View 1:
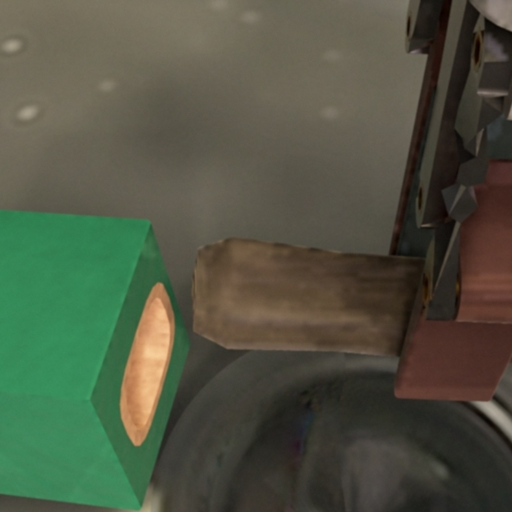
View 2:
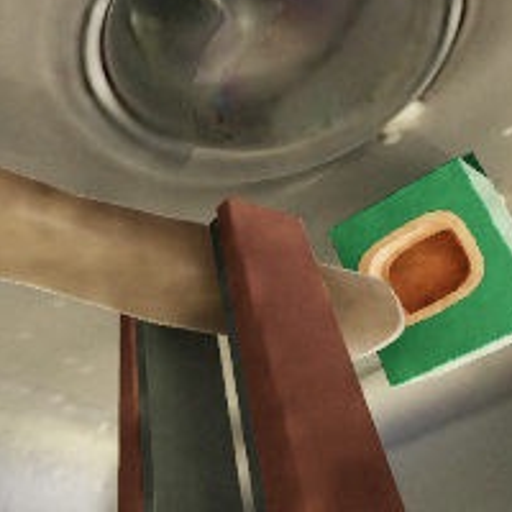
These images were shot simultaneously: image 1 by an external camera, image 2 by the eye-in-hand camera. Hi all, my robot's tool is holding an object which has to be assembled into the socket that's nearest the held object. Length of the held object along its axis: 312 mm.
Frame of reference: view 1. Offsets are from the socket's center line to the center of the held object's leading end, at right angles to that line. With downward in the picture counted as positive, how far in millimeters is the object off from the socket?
-16.9 mm
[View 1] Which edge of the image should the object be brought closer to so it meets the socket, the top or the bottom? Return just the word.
bottom
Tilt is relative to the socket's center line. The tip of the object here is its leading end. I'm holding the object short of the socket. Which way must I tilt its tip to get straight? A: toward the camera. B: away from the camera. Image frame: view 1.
B
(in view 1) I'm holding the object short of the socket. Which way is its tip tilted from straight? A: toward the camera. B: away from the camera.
A
